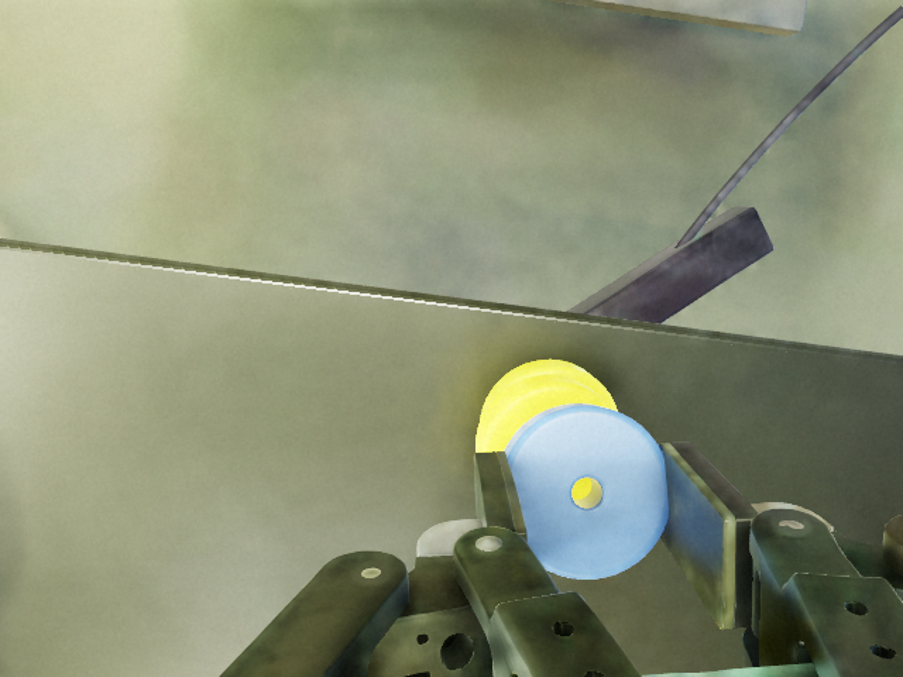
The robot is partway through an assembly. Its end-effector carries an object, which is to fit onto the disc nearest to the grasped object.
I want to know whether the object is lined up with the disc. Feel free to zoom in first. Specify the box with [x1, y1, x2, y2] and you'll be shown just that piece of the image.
[400, 280, 720, 600]
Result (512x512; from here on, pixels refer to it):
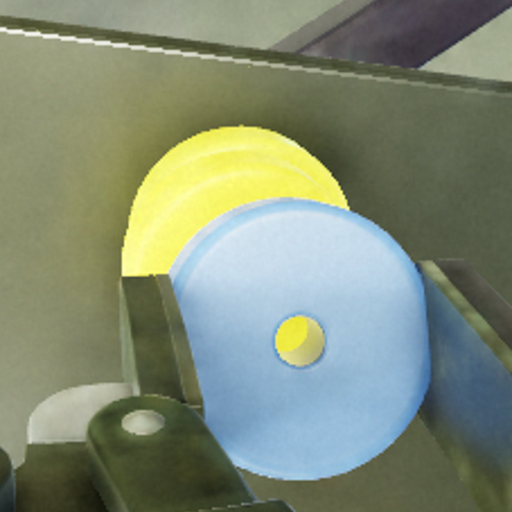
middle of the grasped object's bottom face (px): (284, 328)
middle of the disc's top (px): (247, 280)
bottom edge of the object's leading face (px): (286, 460)
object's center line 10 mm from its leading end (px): (299, 340)
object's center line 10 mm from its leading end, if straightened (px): (305, 357)
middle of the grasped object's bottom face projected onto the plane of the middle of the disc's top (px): (249, 279)

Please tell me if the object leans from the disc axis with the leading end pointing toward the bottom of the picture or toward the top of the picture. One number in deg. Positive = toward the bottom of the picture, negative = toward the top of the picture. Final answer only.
13

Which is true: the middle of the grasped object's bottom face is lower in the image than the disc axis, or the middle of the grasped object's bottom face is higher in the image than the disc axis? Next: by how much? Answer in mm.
higher, 0.1 mm

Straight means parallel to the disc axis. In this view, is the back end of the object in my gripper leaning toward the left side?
Yes

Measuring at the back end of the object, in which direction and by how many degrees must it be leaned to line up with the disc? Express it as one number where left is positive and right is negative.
-5°
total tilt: 14°
